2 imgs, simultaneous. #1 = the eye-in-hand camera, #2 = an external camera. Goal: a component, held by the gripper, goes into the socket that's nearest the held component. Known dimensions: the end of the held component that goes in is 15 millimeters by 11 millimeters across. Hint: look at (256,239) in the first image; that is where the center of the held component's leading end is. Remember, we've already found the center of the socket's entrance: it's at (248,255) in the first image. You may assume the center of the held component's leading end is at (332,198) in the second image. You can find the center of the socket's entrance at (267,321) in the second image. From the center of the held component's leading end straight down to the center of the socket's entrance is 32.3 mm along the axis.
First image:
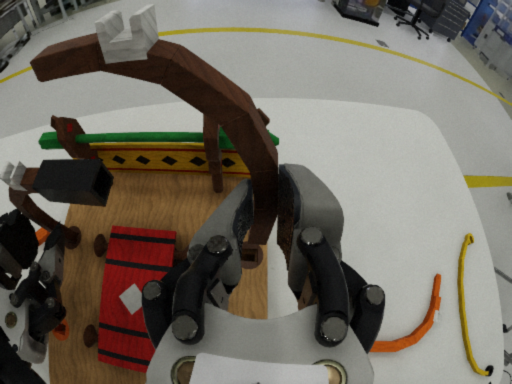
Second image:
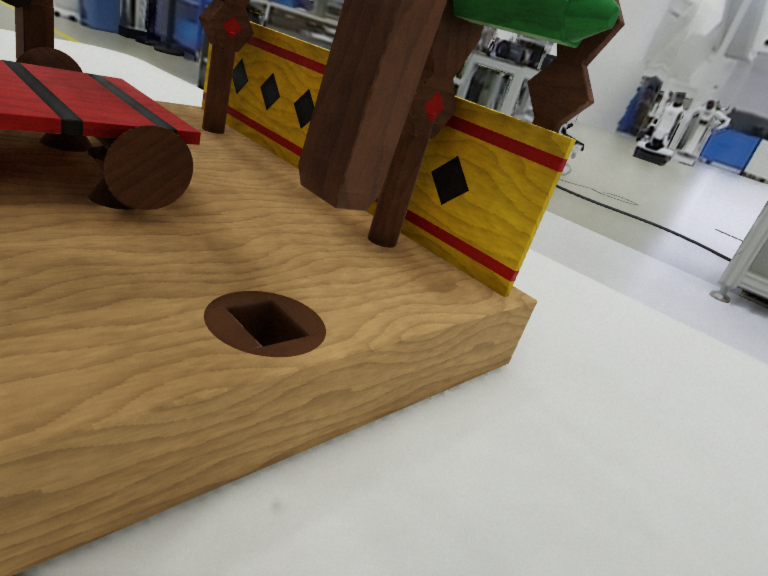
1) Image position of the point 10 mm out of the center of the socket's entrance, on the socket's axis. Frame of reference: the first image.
(249,252)
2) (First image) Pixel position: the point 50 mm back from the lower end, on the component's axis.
(263,213)
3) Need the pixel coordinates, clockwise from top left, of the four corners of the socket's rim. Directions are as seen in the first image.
(240,248), (257,249), (257,261), (240,260)
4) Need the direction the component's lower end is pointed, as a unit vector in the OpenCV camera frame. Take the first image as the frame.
[-0.09, 0.52, 0.85]
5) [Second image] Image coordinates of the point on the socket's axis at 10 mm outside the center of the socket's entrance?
(275,283)
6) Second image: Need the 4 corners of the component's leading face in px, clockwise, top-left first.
(297,184), (331,188), (369,212), (334,209)
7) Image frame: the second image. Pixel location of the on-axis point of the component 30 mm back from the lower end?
(379,49)
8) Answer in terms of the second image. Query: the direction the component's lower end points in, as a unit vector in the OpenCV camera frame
[-0.33, 0.87, 0.36]
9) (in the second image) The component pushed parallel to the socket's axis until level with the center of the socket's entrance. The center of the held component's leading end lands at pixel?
(301,326)
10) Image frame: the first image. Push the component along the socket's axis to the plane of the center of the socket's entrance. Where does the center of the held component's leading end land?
(253,248)
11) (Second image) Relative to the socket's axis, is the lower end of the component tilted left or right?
left
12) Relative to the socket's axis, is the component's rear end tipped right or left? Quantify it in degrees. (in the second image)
right, 4°
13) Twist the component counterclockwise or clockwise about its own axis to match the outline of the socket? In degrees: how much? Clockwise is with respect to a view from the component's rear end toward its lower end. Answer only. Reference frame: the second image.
counterclockwise, 1°
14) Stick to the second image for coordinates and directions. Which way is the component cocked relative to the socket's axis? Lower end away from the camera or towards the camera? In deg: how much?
towards, 3°
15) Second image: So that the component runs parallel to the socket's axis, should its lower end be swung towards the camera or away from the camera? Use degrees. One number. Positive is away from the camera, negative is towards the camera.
+3
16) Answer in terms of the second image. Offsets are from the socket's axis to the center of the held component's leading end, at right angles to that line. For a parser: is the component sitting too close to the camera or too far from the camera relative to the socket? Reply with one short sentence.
It is too far from the camera.
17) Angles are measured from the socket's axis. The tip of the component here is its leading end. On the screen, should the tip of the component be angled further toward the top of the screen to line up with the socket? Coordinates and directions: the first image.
Yes
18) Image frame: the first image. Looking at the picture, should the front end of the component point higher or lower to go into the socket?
higher
